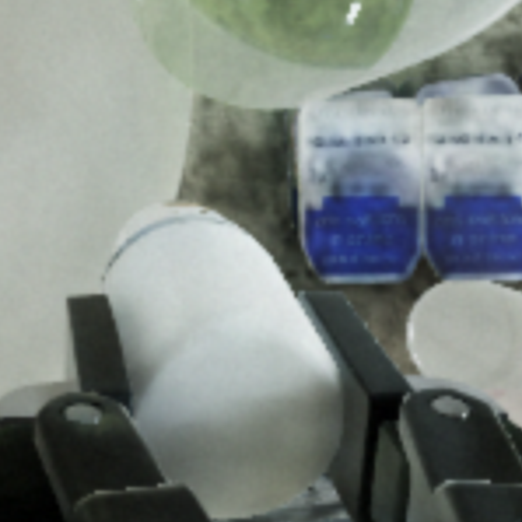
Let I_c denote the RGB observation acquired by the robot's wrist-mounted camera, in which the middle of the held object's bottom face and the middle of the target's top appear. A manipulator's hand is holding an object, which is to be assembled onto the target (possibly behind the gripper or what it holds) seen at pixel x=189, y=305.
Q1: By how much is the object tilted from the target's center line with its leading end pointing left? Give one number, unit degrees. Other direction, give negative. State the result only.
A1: +7

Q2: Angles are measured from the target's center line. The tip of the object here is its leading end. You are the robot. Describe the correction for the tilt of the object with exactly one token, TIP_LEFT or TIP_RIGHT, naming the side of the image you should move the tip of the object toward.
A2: TIP_RIGHT

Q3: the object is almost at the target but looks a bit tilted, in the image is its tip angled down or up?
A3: its tip is angled up.

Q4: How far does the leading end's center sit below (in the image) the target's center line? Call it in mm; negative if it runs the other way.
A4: -0.1

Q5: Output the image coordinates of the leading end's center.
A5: (190, 308)

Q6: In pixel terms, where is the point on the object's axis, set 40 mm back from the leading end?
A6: (233, 427)

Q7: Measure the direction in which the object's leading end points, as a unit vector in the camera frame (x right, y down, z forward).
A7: [-0.01, -0.30, 0.96]

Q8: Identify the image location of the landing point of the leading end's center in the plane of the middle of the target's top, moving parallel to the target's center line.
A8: (188, 304)

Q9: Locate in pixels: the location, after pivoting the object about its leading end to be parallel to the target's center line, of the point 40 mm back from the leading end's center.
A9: (201, 349)
